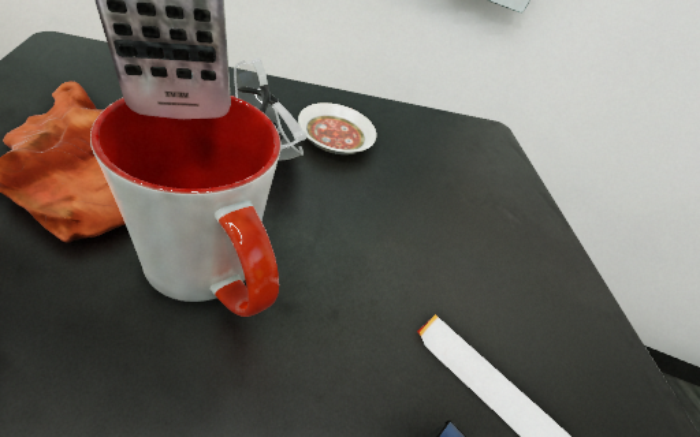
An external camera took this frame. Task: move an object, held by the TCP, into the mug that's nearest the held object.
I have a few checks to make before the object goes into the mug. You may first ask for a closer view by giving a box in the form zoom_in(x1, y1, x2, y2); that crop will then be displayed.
zoom_in(0, 0, 320, 320)
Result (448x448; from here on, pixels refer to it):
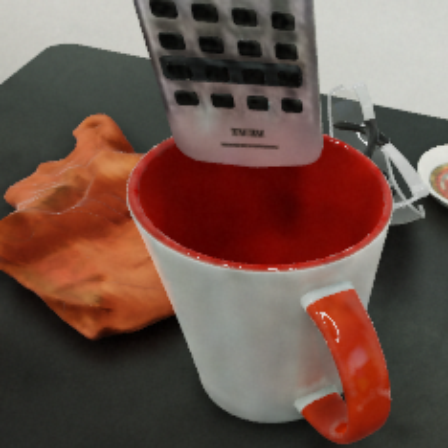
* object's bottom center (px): [257, 158]
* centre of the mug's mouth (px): [270, 185]
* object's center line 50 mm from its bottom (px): [232, 12]
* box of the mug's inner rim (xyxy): [136, 124, 386, 264]
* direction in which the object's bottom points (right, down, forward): [-0.17, 0.66, 0.73]
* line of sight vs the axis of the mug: 54°
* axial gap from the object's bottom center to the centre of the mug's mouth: 6 mm
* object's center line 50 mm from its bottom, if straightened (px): [246, 14]
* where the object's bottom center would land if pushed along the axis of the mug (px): [258, 171]
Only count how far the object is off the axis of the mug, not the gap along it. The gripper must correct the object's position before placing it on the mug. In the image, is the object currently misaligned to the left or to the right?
To the left
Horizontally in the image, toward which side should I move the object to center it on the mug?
The right.
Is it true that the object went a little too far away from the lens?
Yes
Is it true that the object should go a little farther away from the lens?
No
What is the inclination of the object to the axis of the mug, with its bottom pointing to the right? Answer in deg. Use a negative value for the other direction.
4
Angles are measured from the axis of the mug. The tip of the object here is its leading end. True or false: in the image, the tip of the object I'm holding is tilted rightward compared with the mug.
True
